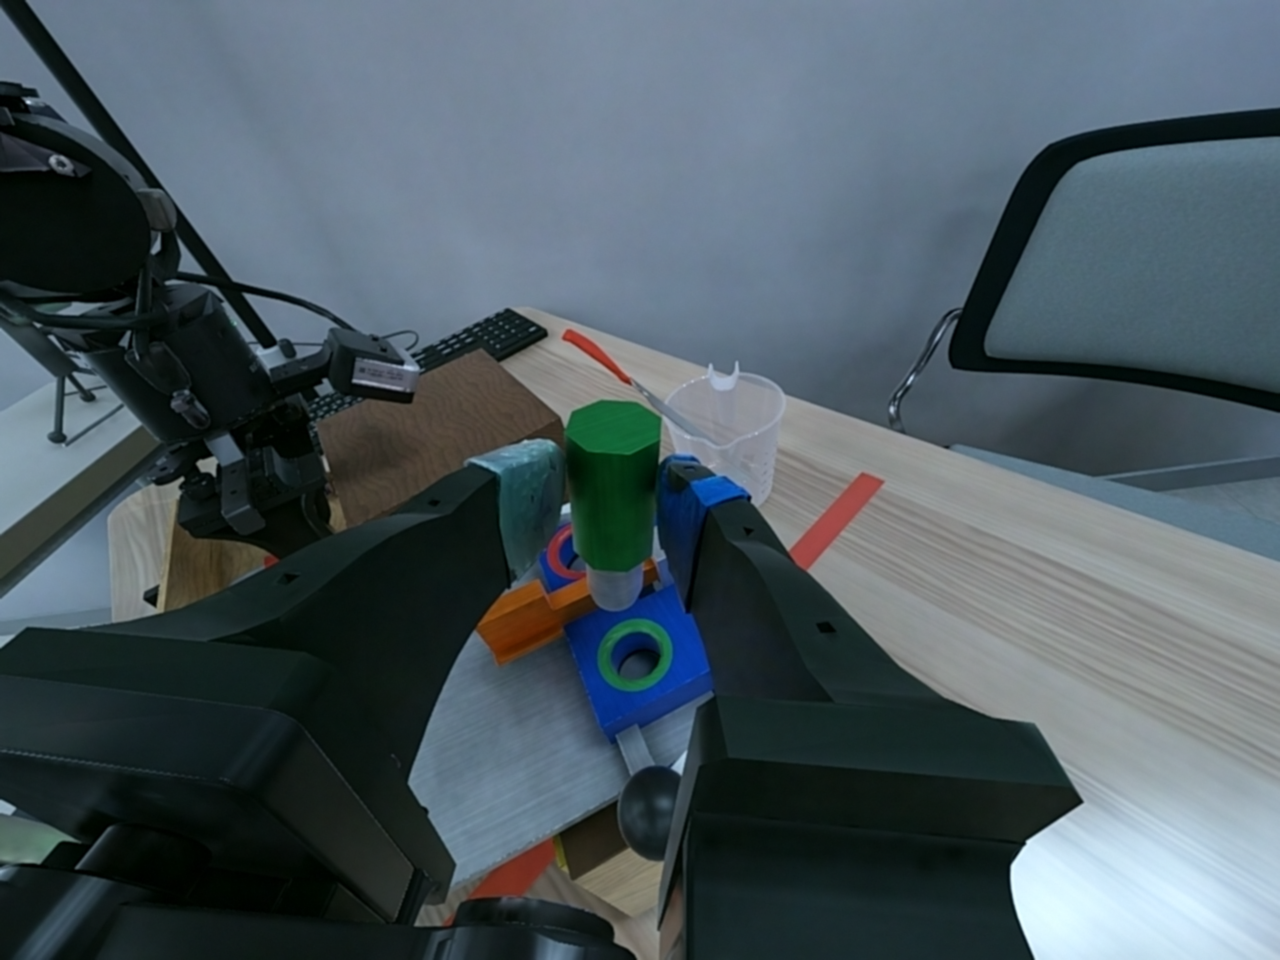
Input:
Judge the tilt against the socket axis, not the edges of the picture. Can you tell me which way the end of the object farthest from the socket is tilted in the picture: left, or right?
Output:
Right

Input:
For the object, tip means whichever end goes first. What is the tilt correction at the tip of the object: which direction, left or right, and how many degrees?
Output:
Right, 12°

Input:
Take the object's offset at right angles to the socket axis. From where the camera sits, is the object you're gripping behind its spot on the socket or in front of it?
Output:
Behind

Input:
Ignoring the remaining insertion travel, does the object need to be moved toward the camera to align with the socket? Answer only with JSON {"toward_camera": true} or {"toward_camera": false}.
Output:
{"toward_camera": true}

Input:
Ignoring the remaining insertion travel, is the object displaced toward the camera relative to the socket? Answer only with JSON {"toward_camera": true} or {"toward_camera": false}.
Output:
{"toward_camera": false}
